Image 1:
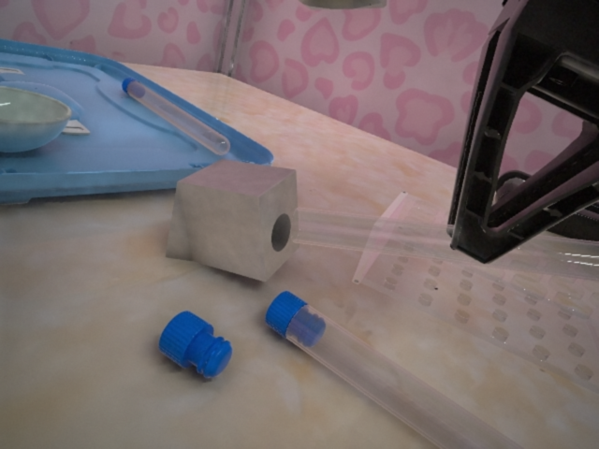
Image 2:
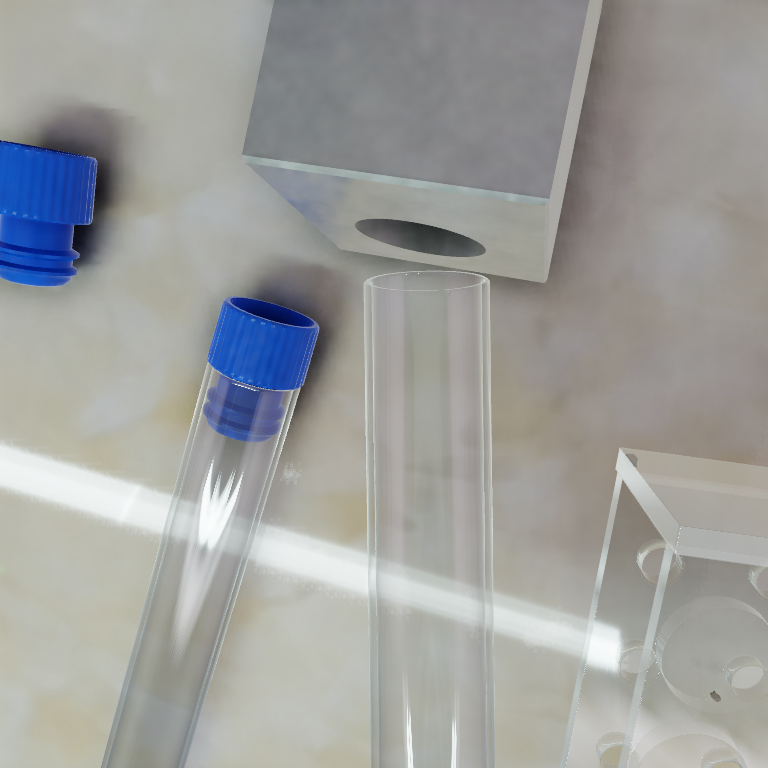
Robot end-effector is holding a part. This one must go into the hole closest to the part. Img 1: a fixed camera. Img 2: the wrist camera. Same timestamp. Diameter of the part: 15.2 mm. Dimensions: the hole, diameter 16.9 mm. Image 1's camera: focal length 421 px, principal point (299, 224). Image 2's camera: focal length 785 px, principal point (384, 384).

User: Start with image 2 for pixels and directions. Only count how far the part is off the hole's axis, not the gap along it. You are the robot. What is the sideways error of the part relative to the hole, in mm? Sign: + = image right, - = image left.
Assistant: +1.8 mm

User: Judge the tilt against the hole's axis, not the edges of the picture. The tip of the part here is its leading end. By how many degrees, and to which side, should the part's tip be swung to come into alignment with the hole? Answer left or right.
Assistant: 12 degrees, right

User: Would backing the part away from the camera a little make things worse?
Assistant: No

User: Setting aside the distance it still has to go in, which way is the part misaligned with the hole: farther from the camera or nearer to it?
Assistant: Nearer
